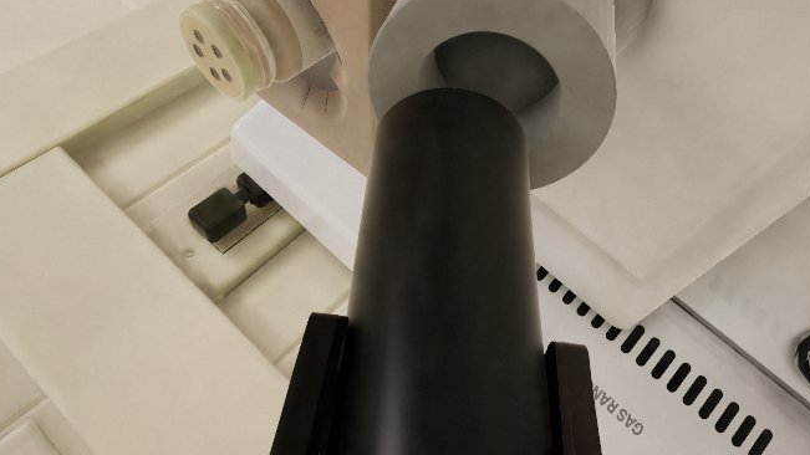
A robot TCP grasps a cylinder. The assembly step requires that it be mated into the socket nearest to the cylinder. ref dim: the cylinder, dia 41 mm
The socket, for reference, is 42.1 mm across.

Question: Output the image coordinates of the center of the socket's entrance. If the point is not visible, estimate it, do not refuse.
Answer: (486, 100)
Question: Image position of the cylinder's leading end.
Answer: (450, 150)
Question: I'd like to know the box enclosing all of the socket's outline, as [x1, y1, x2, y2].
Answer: [415, 31, 562, 158]
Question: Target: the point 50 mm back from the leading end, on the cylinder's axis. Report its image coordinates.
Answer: (442, 303)
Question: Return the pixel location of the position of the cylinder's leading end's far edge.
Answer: (435, 203)
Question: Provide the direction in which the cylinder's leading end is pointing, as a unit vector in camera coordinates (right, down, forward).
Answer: [0.03, -0.68, 0.73]
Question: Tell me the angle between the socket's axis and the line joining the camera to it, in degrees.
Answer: 33 degrees
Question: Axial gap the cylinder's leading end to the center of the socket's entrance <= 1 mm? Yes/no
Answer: no
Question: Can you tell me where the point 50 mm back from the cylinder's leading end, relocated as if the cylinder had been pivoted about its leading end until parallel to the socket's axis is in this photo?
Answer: (404, 295)
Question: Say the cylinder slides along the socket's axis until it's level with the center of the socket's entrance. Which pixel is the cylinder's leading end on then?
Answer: (462, 111)
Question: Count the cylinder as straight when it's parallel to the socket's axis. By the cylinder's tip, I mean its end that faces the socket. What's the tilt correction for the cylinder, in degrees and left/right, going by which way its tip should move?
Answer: 9° right
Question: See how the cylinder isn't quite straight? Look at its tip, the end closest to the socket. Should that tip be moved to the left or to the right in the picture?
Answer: Right
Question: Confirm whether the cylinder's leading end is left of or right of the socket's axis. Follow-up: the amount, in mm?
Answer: left, 6 mm
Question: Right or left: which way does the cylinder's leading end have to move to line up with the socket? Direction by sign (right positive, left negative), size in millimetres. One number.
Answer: 6
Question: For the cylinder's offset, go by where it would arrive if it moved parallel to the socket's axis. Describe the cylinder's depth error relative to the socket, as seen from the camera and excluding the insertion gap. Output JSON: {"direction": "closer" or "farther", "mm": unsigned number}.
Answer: {"direction": "farther", "mm": 6}
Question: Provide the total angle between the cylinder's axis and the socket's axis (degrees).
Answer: 9 degrees
